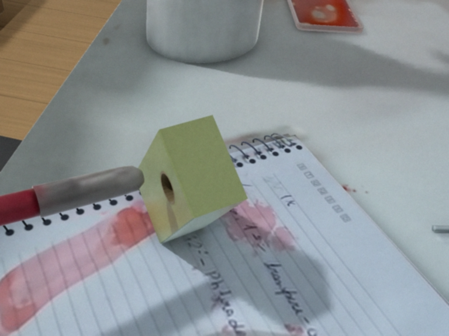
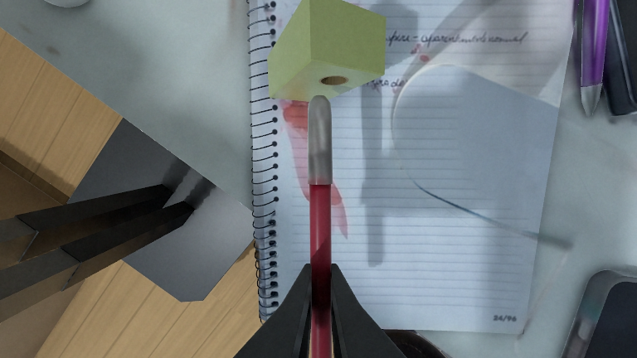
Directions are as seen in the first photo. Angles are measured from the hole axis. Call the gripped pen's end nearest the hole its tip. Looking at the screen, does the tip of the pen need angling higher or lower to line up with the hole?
Higher
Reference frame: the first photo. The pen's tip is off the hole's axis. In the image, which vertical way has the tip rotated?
Down
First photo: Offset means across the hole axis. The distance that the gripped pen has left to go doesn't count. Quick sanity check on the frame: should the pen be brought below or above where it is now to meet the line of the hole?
Below
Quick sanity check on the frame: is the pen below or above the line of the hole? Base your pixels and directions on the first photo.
Above
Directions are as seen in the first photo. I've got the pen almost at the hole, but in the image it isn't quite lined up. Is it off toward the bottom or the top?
top
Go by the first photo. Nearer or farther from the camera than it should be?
farther
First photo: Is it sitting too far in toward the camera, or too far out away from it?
Too far out away from it
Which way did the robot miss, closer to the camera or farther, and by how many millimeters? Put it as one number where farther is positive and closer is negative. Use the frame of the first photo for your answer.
+1.5 mm
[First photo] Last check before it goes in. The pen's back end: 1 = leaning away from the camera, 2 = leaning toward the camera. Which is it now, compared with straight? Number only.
2
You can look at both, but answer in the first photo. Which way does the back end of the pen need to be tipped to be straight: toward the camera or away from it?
The back end needs to be tipped away from the camera.
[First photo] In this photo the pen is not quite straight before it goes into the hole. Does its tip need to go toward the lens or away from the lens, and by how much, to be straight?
Toward the lens, 3°
